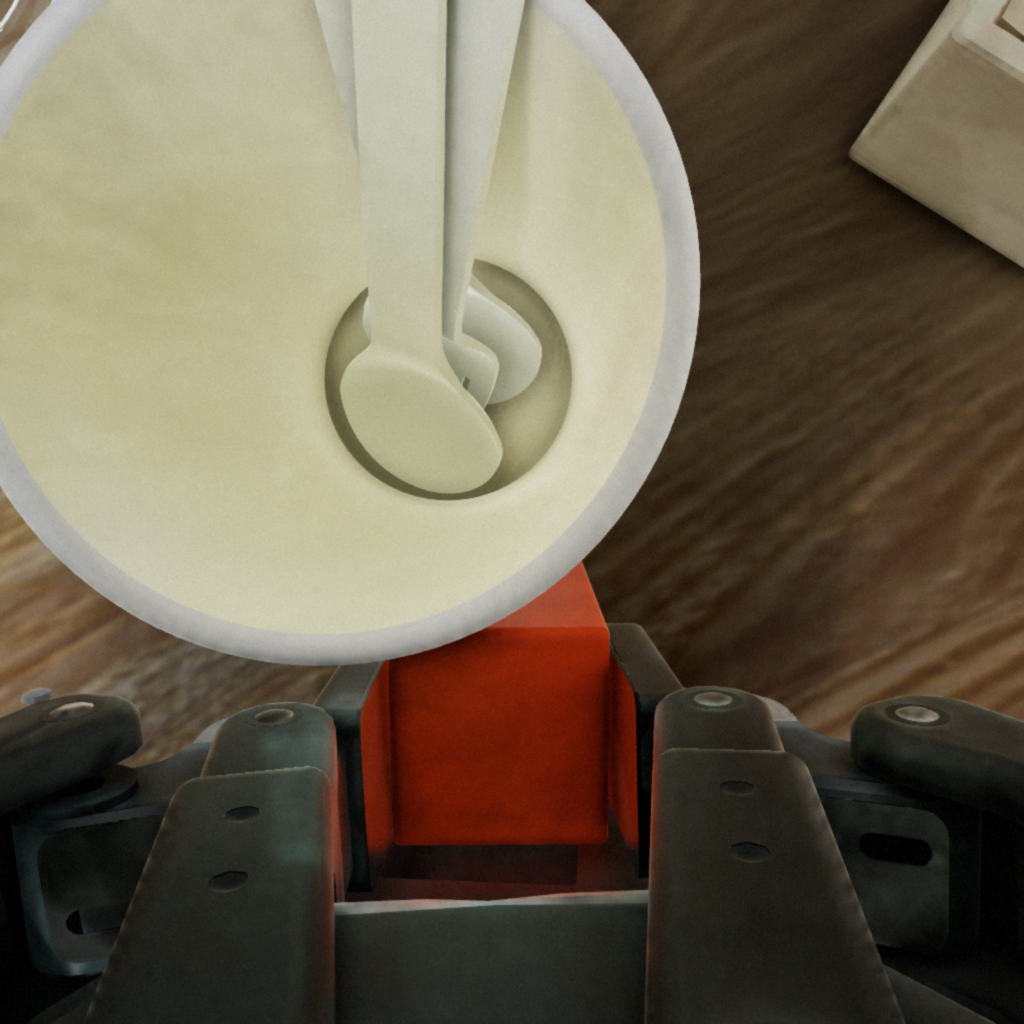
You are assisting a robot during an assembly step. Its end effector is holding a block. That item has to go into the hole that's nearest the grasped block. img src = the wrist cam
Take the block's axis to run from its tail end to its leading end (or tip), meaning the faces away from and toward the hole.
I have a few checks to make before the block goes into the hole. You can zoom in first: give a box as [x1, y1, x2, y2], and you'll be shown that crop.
[240, 544, 720, 1024]
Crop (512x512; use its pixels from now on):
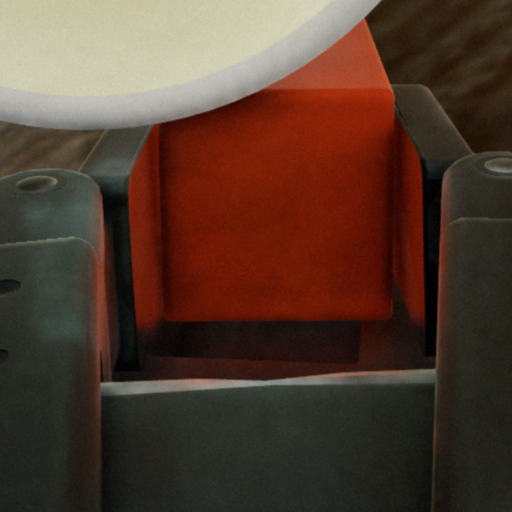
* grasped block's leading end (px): (280, 225)
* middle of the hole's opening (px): (263, 265)
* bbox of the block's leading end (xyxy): [162, 159, 393, 324]
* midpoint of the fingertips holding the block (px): (277, 159)
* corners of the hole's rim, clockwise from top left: (201, 201), (366, 206), (358, 364), (110, 354)
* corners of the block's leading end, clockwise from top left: (204, 160), (359, 159), (393, 323), (162, 324)
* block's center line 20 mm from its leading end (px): (278, 99)
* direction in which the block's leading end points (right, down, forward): [0.01, 0.99, 0.15]
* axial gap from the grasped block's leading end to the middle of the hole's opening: 5.4 mm
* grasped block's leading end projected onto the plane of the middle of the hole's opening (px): (280, 260)

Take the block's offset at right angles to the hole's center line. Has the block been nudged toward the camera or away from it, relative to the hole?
Away from it

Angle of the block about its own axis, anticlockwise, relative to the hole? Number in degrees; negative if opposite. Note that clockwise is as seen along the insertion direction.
5.3

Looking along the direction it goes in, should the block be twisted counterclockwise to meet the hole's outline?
No.

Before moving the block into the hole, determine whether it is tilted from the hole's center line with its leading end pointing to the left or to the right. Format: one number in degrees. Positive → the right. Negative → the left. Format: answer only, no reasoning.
0.4

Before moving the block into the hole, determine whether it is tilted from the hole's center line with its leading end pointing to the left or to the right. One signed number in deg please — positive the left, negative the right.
-0.4

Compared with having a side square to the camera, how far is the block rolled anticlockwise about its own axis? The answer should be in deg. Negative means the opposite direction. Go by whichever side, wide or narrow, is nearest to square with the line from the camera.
-0.8

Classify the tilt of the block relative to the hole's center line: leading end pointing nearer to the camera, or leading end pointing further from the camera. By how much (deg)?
further, 4.6°
